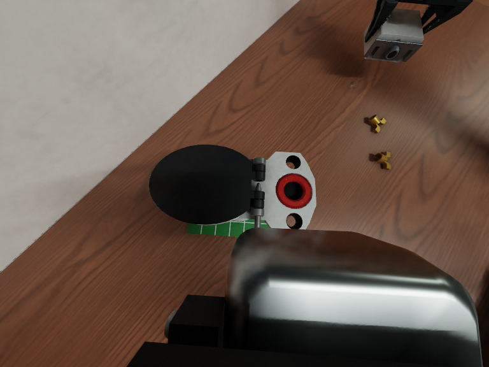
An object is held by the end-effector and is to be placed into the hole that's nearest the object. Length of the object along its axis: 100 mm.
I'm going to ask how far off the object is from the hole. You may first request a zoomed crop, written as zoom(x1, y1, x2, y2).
zoom(200, 150, 300, 250)
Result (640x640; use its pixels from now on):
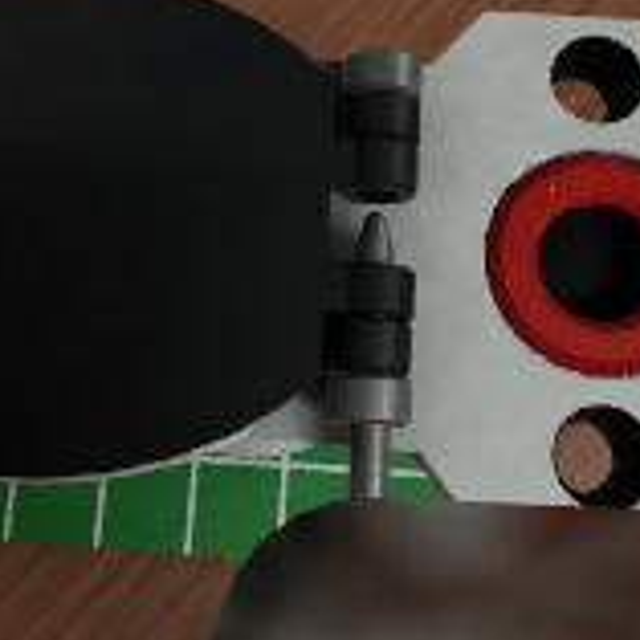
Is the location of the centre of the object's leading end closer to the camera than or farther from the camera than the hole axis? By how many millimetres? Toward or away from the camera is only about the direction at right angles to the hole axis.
Hard to tell from this view: somewhere between 7.0 mm closer and 4.0 mm farther. I'd look again from closer, or from another side.
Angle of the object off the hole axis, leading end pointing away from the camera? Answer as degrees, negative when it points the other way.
1
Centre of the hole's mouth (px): [377, 195]
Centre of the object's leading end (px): [375, 211]
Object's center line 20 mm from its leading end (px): [372, 337]
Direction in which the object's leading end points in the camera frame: [0.05, -0.97, 0.24]
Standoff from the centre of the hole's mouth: 2.9 mm
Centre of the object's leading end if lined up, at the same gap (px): [376, 213]
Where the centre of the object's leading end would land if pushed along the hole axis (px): [376, 193]
